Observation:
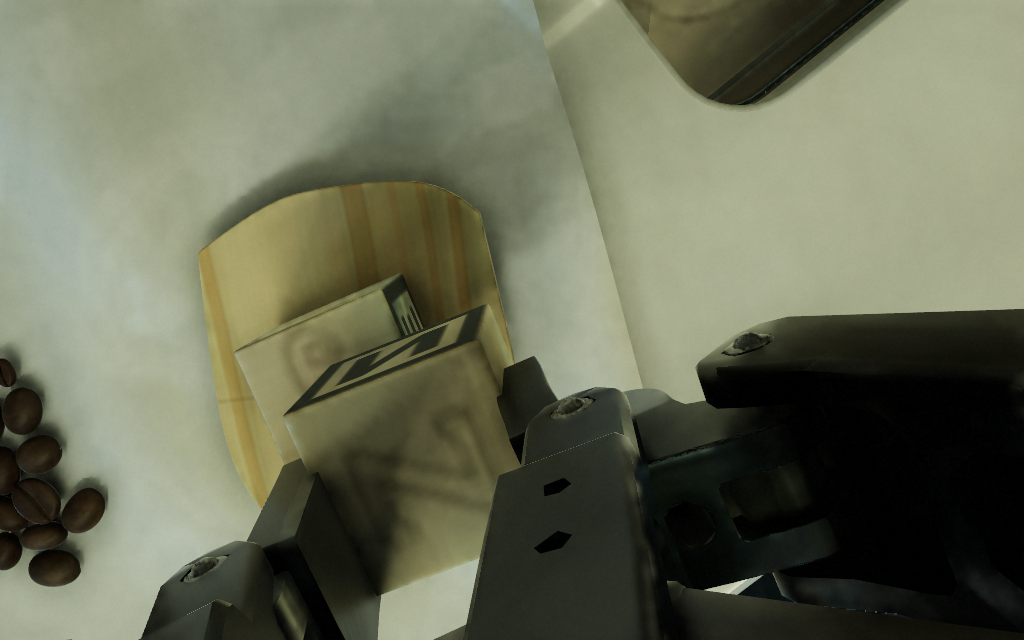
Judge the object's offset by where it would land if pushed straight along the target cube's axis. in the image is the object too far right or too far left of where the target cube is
too far right
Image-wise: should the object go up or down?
Up
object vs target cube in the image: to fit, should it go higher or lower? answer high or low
high
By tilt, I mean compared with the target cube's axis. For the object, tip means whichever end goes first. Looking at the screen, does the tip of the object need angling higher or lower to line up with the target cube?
Lower
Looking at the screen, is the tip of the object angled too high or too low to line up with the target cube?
Too high
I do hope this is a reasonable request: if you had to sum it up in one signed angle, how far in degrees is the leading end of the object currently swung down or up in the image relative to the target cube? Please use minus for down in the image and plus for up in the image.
+2°
